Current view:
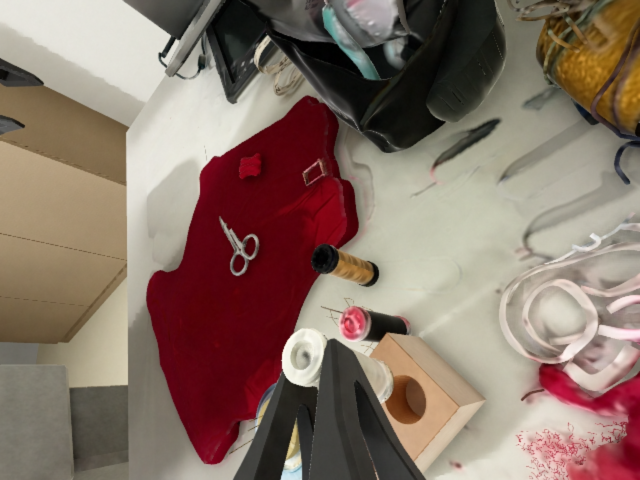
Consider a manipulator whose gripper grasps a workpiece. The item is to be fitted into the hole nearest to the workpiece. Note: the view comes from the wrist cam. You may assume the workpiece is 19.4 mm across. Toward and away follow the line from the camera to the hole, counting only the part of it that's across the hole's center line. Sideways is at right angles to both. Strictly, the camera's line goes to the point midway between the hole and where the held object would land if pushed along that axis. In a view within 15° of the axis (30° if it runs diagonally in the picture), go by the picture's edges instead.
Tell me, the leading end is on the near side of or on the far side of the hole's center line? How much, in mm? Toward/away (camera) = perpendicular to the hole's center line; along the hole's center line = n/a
far side, 0.3 mm

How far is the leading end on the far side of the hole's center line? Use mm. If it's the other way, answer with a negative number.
+0.3

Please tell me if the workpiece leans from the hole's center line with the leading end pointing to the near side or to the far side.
far side

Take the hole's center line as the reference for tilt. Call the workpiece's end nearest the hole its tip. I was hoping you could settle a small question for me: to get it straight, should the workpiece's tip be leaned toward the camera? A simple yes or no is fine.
Yes

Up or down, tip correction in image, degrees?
Up 10°

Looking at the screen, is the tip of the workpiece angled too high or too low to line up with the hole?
Too low

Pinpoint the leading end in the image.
(375, 381)

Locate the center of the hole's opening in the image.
(404, 398)

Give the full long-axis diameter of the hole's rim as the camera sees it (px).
51 px

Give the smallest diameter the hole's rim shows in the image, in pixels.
40 px

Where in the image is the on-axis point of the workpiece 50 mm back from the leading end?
(313, 358)

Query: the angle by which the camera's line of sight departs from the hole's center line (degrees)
27°

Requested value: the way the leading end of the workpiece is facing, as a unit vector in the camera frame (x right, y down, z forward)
[0.56, 0.46, 0.69]

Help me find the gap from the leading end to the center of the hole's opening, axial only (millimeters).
25.2 mm

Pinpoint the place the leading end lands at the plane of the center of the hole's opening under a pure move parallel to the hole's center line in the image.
(400, 379)
